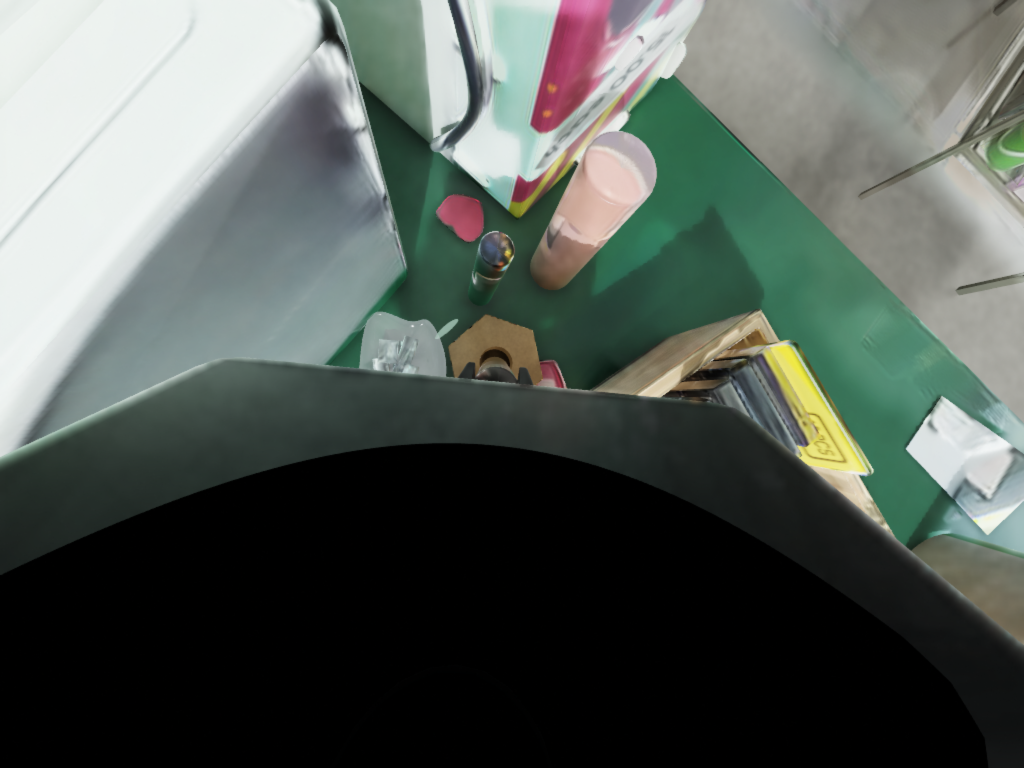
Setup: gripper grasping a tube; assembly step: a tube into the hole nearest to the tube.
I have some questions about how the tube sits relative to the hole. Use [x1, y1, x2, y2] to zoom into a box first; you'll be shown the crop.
[450, 320, 550, 420]
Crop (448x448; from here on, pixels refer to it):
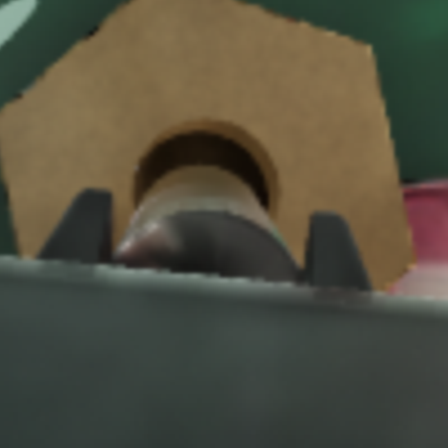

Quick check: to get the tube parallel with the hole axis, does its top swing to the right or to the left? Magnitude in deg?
Right, 4°

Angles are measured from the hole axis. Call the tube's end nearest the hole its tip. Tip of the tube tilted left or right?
Right

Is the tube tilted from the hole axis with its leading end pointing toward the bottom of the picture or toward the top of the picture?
Up

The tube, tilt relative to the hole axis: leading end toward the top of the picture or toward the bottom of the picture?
Up

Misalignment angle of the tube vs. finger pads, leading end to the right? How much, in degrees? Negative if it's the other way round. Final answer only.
-1

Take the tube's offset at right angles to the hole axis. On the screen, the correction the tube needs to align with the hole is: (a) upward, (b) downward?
(a) upward

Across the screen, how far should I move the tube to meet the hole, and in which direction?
2 mm to the right
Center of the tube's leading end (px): (200, 229)
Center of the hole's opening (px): (206, 192)
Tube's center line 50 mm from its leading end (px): (201, 263)
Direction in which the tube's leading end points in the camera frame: [-0.05, -0.12, 0.99]
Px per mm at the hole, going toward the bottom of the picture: 6.2
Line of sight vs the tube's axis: 5°

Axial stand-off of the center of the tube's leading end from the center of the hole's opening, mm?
Can't tell exactly from nearly end-on: roughly 11 to 37 mm. A look from the side would settle it.
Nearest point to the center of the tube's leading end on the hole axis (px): (213, 185)
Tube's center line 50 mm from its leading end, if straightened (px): (228, 205)
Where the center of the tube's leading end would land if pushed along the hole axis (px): (194, 234)
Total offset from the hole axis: 7 mm
